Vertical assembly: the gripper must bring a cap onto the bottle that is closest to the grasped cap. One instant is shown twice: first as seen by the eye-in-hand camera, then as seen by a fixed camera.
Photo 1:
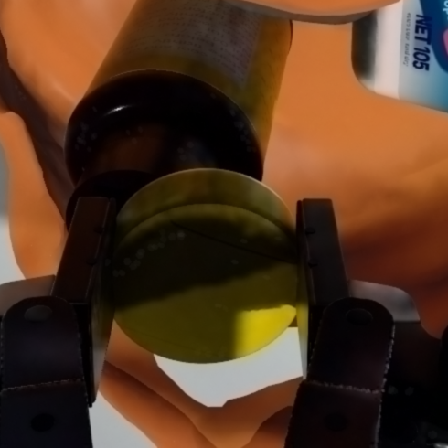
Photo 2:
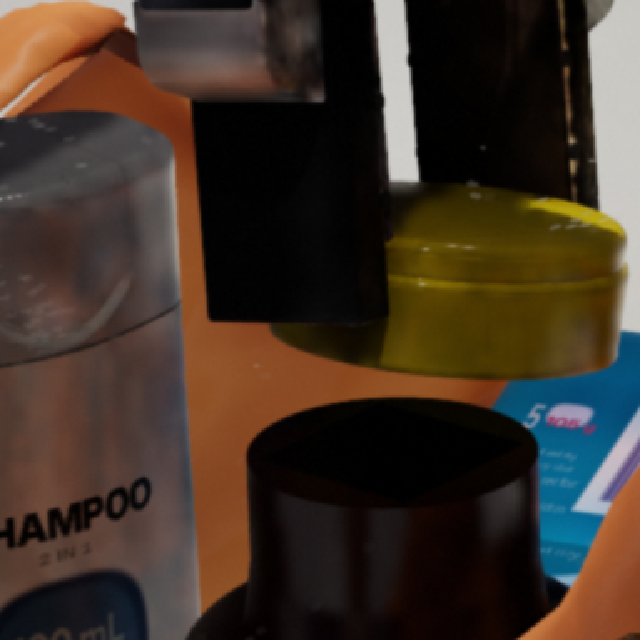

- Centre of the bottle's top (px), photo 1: [136, 229]
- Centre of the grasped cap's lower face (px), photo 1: [204, 244]
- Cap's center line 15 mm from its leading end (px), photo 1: [205, 295]
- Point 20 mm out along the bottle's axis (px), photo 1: [112, 293]
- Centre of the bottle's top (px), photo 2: [392, 451]
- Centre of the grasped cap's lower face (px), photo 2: [443, 340]
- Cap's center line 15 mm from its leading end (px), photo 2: [454, 212]
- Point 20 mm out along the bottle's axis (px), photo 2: [387, 284]
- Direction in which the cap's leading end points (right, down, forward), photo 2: [-0.08, 0.98, 0.18]
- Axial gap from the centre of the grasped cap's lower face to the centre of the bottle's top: 7 mm
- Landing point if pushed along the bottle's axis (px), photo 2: [444, 396]
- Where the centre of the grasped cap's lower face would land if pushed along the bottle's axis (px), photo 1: [210, 223]
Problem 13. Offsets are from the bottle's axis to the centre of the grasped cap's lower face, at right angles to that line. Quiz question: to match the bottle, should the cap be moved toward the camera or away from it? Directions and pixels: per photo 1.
Away from it
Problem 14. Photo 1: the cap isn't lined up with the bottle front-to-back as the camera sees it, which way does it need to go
back, away from the camera
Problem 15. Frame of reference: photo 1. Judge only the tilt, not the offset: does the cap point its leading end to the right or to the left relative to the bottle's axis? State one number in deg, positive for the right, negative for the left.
-11
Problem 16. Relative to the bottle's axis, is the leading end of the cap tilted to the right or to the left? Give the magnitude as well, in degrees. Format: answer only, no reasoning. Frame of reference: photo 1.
Left, 11°
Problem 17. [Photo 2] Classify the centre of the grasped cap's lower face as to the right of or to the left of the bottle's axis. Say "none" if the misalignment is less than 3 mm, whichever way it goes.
Right
